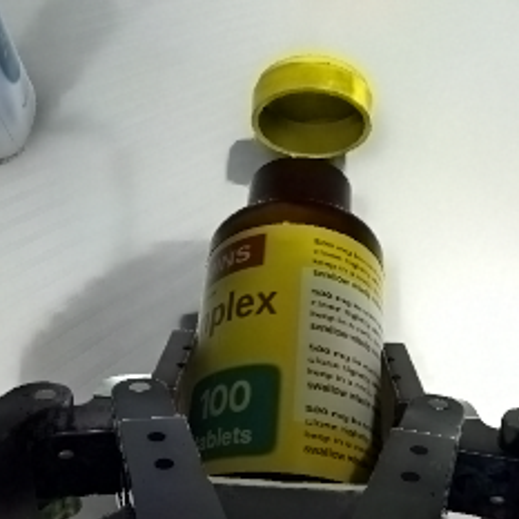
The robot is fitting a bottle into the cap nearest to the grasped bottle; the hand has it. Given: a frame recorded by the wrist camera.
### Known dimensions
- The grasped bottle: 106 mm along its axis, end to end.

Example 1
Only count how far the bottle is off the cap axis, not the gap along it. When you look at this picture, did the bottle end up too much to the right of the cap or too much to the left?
left
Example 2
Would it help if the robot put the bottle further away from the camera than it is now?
Yes
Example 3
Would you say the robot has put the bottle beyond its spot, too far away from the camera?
No
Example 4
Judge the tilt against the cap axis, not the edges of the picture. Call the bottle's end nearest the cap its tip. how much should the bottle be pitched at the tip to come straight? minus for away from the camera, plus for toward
+11°
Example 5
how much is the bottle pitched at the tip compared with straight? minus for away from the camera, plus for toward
-11°
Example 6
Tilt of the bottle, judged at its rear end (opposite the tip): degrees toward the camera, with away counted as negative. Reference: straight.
11°
